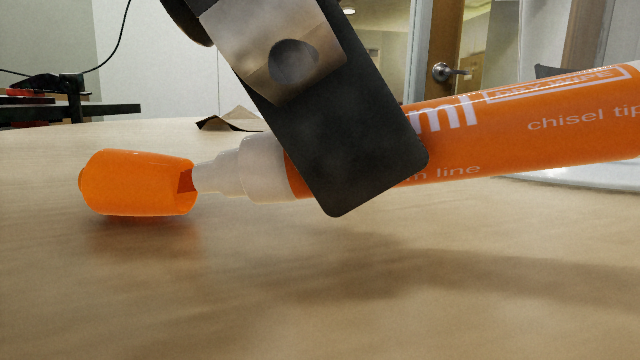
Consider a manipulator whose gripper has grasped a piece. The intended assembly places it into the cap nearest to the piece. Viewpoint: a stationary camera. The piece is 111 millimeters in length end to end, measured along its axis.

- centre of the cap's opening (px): (186, 186)
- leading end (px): (178, 186)
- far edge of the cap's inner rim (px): (197, 187)
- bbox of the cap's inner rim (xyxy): [172, 162, 197, 210]
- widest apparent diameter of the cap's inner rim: 48 px
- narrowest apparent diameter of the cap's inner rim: 25 px
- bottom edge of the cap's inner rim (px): (184, 210)
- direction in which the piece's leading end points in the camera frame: [-0.97, 0.14, 0.19]
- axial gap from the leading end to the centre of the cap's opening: 2.7 mm
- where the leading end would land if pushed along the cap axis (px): (168, 185)
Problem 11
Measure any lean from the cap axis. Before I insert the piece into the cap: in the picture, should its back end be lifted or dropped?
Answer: Dropped
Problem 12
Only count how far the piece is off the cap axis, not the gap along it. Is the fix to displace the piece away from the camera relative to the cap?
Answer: Yes
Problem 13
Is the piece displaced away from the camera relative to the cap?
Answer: No
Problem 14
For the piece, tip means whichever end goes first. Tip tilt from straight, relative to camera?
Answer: 3° away from the camera.
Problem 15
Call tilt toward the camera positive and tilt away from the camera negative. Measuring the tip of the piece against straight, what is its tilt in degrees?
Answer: -3°
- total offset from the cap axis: 8.4 mm
